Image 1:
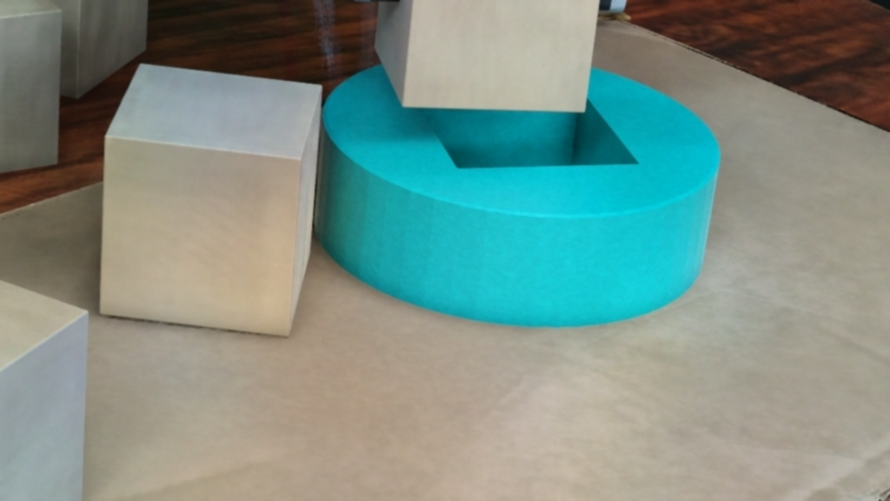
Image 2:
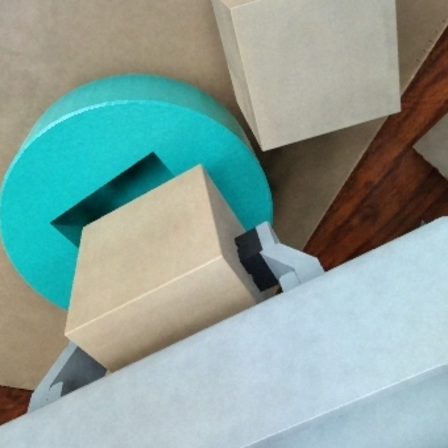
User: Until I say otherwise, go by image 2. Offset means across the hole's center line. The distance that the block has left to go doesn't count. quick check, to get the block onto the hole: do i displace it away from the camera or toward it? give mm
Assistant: away from the camera, 5 mm

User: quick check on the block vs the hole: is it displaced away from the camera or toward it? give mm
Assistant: toward the camera, 5 mm

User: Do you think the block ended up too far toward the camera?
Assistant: Yes

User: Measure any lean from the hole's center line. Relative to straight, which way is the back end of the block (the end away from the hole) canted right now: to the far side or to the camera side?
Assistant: Far side

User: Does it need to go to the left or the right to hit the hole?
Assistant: left

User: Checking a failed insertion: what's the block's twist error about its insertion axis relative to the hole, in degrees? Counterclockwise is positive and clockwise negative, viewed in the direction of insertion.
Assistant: -5°

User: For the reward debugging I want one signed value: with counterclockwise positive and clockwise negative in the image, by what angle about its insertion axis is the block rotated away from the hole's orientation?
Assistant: -5°

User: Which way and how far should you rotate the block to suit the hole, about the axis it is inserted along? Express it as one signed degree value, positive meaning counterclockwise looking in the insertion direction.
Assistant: +5°
